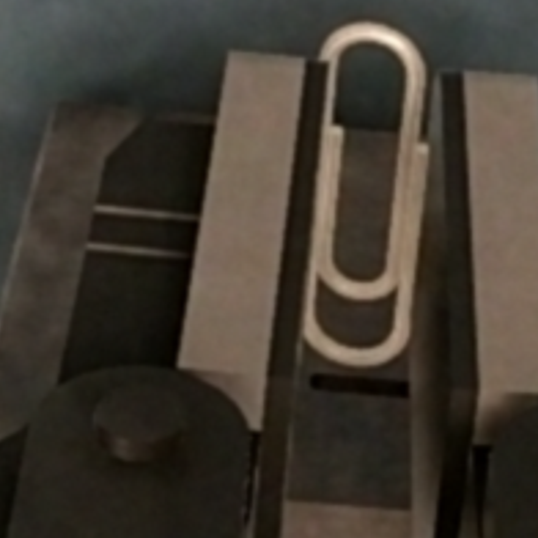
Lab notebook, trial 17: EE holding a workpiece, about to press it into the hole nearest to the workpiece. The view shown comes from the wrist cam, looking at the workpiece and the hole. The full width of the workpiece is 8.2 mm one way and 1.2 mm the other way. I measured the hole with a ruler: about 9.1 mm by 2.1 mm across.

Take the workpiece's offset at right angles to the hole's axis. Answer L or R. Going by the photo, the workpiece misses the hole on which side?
L

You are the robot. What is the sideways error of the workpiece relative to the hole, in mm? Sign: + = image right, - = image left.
-1.7 mm

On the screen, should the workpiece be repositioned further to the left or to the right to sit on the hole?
It should be repositioned further to the right.

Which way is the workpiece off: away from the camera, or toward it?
toward

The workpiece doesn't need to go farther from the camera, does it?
Yes, it does.

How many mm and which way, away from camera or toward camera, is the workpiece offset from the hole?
4.4 mm toward the camera.

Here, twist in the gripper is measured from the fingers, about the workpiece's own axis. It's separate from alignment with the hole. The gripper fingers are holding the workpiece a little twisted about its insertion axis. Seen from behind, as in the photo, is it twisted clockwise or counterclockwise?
Clockwise

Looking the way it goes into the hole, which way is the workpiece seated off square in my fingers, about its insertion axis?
Clockwise

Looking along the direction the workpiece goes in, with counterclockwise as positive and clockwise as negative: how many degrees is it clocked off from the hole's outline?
-10°

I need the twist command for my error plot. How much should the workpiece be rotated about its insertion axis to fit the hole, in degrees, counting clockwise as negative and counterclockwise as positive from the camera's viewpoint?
10°

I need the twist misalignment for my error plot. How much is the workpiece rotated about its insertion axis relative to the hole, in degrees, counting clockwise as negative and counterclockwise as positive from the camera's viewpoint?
-10°
